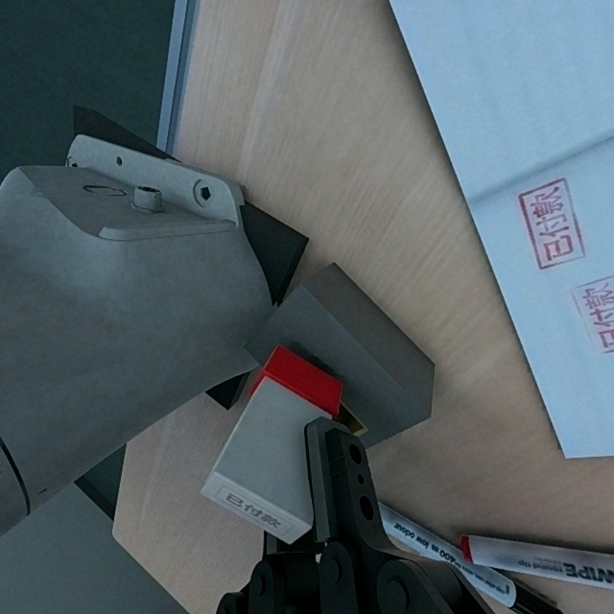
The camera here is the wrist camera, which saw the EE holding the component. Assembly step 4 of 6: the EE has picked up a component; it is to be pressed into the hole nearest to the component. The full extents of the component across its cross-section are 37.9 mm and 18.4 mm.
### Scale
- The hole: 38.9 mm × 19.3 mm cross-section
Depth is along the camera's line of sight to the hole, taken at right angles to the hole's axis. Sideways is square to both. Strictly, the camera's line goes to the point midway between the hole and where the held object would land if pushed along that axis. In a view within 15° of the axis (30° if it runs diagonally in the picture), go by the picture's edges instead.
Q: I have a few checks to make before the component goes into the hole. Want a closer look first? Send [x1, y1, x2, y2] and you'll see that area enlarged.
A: [100, 200, 480, 580]
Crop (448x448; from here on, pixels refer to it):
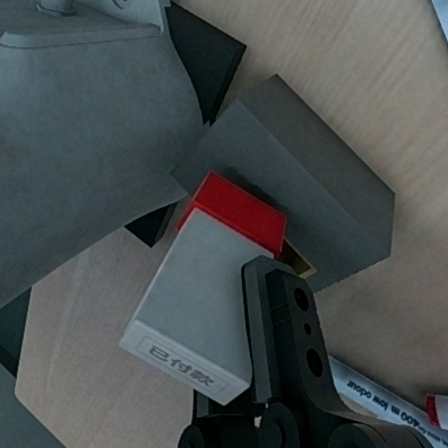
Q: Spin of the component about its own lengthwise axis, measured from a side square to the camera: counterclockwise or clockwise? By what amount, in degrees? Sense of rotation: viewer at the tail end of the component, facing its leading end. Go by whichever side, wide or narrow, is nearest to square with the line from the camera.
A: 14 degrees clockwise
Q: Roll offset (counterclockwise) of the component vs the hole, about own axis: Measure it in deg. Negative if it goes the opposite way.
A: 9
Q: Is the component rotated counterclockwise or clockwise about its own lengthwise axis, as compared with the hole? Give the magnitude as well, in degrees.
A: 9 degrees counterclockwise
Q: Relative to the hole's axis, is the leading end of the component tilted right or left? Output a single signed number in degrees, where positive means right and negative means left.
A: -13
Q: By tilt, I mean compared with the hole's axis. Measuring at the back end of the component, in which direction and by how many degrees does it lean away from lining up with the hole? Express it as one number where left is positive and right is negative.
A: -13°
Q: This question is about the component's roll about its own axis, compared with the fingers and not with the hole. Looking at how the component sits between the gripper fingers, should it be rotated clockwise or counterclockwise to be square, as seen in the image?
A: Clockwise
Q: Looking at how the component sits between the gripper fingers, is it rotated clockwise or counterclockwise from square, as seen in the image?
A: Counterclockwise
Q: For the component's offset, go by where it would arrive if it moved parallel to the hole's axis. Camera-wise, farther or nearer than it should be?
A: Nearer
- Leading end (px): (238, 206)
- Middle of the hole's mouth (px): (268, 245)
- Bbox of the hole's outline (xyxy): [229, 206, 311, 283]
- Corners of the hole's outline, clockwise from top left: (229, 225), (252, 206), (311, 268), (284, 283)
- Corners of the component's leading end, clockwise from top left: (210, 169), (287, 215), (265, 240), (192, 197)
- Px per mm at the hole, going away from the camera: 1.5
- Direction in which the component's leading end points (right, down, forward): [0.21, -0.43, 0.88]
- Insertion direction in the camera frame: [0.42, -0.34, 0.84]
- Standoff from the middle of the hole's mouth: 10.3 mm
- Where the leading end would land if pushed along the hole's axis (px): (248, 194)
